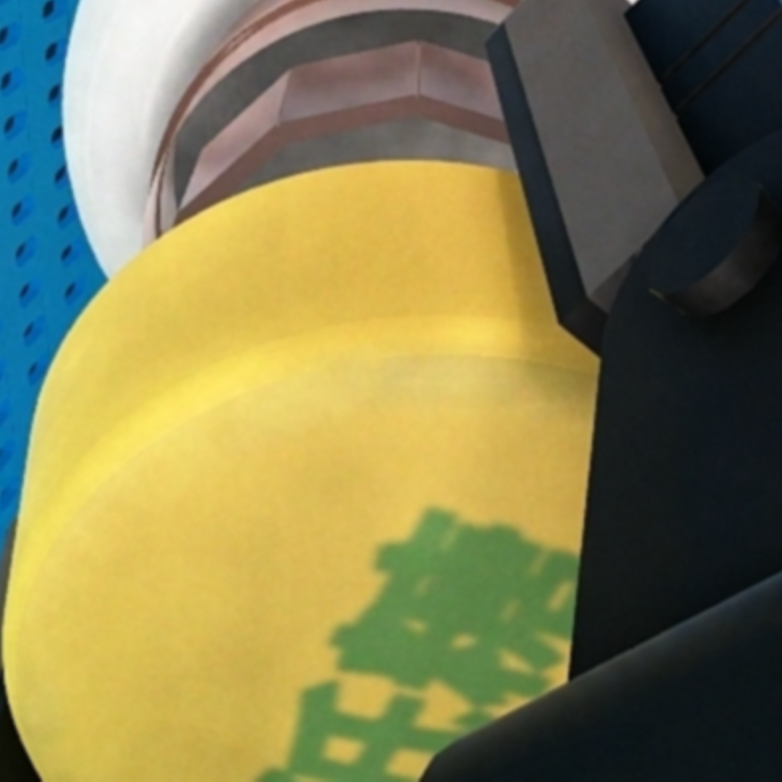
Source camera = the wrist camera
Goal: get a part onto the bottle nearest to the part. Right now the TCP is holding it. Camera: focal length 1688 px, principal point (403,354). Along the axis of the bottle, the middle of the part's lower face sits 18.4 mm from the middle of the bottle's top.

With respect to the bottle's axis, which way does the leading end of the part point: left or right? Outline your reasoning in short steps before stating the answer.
Leading end at (394,477)
10 mm back along its center line: (409,596)
If it were straight, that would be at (390,572)
The difference has a component of 19.4 px right
At about 19.45 px/mm, that's 19.4 / 19.45 = 1.0 mm
Its rear end leans asin(1.0 / 10) = 6° that way, so its leading end points left
=> left

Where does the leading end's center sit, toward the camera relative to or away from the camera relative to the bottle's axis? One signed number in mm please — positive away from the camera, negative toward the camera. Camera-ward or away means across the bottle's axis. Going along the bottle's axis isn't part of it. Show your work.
Leading end at (394,477), bottle at (405,348)
Gap along the axis ≈ 18.4 mm
Pushed straight on, it lands at (399,342)
Its miss has a component of 6.3 px toward the camera
Scale that way ≈ 13.68 px/mm
Offset = 6.3 / 13.68 = 0.5 mm
=> -0.5

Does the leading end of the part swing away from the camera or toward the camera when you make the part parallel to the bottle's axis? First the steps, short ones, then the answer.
If it were straight, the part would be seen about 29° from end-on
It's seen about 38° from end-on
Its rear end leans 38 - 29 = 9° away from the camera, so its leading end points toward the camera
=> away

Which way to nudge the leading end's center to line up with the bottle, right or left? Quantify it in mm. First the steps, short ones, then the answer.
Leading end at (394,477), bottle at (405,348)
Gap along the axis ≈ 18.4 mm
Pushed straight on, it lands at (399,342)
Its miss has a component of 5.8 px left
Scale that way ≈ 15.05 px/mm
Offset = 5.8 / 15.05 = 0.4 mm
=> right, 0.4 mm
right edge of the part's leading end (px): (745,467)
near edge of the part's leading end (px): (411,156)
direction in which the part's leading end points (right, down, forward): [-0.08, -0.56, 0.83]
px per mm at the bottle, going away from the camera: 13.7
